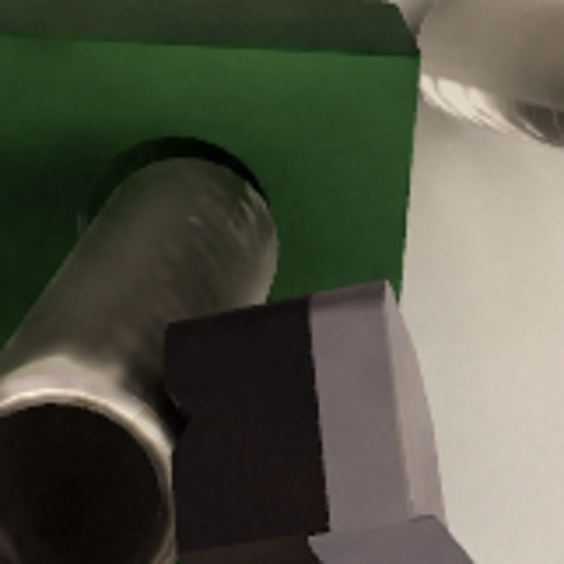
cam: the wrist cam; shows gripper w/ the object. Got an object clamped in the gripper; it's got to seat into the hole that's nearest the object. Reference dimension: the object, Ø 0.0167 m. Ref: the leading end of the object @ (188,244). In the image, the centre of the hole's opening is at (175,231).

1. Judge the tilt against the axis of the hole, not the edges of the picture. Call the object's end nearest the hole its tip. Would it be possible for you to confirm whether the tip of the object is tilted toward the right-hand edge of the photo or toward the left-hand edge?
It is tilted toward the right-hand edge.
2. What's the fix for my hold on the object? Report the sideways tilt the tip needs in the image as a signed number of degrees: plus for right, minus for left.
-8°
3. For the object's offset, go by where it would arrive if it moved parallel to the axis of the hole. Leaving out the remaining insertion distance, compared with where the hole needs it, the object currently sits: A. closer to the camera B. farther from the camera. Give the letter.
A
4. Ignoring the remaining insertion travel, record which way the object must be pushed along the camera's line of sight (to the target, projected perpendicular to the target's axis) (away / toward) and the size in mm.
Away, 1.9 mm
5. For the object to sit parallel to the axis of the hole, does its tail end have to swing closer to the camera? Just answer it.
No
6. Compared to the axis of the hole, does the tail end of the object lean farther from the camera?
No
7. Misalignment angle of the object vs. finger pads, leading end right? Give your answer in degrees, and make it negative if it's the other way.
-1
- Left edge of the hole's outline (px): (76,231)
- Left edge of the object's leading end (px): (96,241)
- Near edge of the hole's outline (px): (175,136)
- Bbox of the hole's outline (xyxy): [77, 136, 273, 323]
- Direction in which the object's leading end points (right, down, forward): [0.07, -0.26, 0.96]
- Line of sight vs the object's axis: 17 degrees
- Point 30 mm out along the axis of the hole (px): (174,339)
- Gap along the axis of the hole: 10.2 mm
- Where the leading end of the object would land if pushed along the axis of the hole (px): (187,212)
